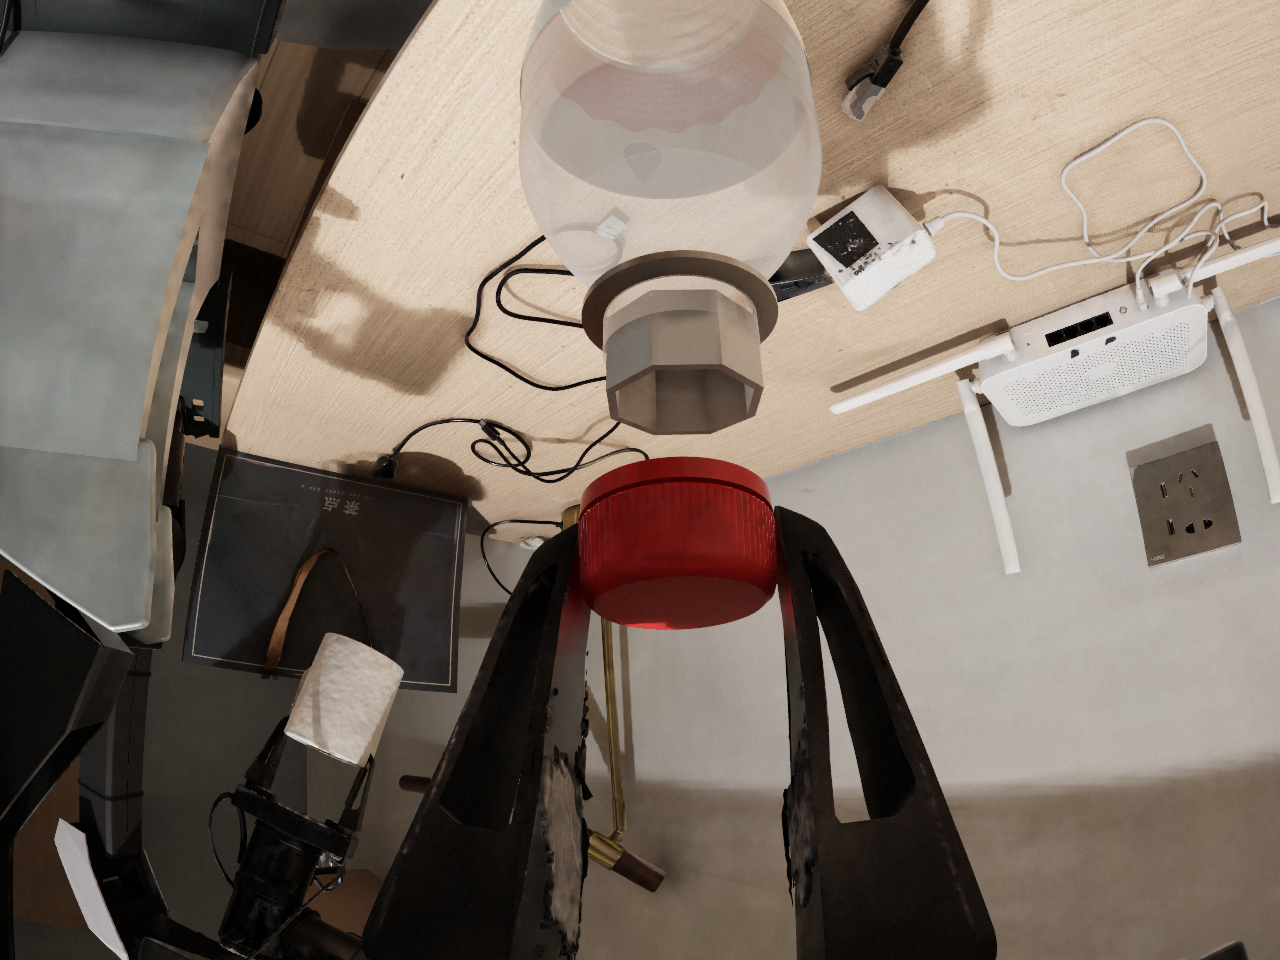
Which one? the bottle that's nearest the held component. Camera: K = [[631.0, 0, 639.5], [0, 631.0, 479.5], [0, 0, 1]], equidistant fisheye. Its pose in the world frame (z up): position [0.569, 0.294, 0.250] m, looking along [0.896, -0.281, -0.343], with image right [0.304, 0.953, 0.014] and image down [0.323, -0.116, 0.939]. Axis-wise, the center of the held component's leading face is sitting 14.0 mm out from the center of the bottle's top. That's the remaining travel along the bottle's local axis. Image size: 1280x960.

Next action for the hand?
Swing the held component's tail end 9° to the far side, pivoting on its leading end. Move the held component 2.1 mm right and 8.5 mm to the near side. Then slide it straight on.
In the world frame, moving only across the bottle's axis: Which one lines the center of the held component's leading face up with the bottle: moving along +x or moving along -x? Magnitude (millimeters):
-x, 7.8 mm
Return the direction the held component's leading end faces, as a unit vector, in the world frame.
[0.15, -0.05, -0.99]
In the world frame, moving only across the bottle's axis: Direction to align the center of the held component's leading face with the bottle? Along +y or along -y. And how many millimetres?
+y, 4.0 mm
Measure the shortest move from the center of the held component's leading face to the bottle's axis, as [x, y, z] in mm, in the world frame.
[-7.8, 4.0, 0.0]
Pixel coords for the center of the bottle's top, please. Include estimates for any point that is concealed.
(684, 403)
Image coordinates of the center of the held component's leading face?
(675, 505)
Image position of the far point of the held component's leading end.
(677, 543)
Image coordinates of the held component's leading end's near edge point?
(672, 456)
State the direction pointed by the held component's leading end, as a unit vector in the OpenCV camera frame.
[-0.02, -0.87, 0.49]
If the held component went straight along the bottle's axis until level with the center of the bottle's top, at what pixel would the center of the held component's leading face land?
(672, 427)
